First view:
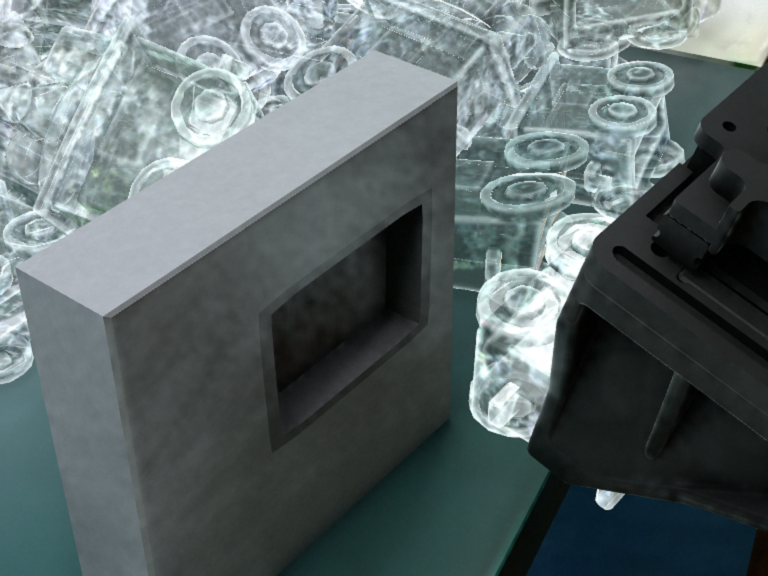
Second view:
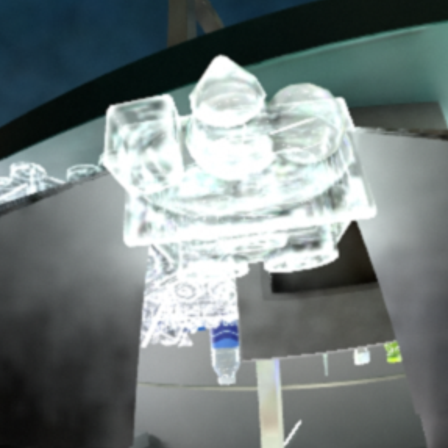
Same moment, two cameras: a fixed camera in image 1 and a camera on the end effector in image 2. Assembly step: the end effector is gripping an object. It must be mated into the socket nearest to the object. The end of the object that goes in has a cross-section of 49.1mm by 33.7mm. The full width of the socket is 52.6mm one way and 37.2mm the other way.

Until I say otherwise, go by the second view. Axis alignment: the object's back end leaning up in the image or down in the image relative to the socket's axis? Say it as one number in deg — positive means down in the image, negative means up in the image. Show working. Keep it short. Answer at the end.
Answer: Leading end at (253, 229)
50 mm back along its center line: (233, 154)
If it were straight, that would be at (235, 170)
The difference has a component of 16.4 px up in the image
At about 4.4 px/mm, that's 16.4 / 4.4 = 3.7 mm
Its back end leans asin(3.7 / 50) = 4° that way, so its leading end points down in the image
Answer: -4

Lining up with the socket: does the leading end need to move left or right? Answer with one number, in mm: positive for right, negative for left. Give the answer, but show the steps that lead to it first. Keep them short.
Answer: Leading end at (253, 229), socket at (332, 241)
Gap along the axis ≈ 24.3 mm
Pushed straight in, it lands at (257, 243)
Its miss has a component of 75.1 px left
Scale that way ≈ 2.49 px/mm
Offset = 75.1 / 2.49 = 30.2 mm
Answer: 30.2

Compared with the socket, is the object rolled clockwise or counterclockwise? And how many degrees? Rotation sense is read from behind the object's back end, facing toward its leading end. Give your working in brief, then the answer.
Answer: Across its leading end, its midline runs from (198, 236) to (307, 220)
Matched to the socket, that would run from (198, 235) to (307, 222)
So it's rolled about 2° counterclockwise
Answer: counterclockwise, 2°
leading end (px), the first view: (514, 303)
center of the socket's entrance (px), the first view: (352, 318)
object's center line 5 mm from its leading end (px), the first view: (531, 312)
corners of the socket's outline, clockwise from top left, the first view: (270, 311), (422, 200), (421, 323), (280, 440)
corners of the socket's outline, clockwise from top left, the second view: (262, 204), (384, 190), (400, 277), (271, 295)
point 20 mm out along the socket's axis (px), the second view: (340, 229)
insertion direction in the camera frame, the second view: [0.17, 0.32, 0.93]
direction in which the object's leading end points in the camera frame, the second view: [0.17, 0.39, 0.90]
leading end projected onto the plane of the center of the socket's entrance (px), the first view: (431, 265)

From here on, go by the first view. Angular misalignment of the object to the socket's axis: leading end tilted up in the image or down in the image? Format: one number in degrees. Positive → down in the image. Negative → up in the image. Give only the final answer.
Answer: -3
